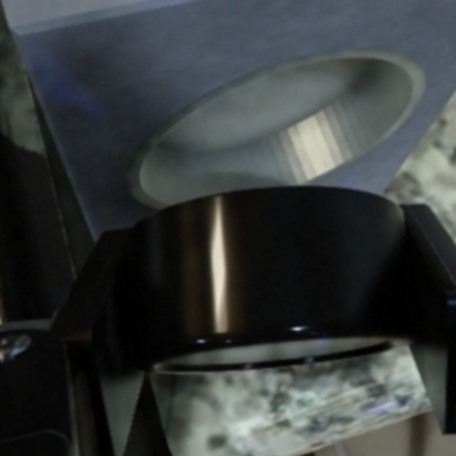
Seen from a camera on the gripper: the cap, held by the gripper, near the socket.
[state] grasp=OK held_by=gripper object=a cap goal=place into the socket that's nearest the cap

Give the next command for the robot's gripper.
Swing the cap's back end 15° right, pivoting on its leading end. Shift the cap 7.5 mm right. Then slide it straight in.
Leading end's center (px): [267, 231]
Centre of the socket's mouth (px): [280, 142]
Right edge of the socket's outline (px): [412, 92]
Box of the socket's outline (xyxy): [140, 58, 413, 206]
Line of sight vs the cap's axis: 74°
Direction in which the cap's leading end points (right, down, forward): [-0.10, -0.95, 0.28]
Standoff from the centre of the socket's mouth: 14.4 mm
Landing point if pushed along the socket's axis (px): [239, 157]
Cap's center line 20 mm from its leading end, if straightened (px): [308, 343]
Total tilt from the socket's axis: 15°
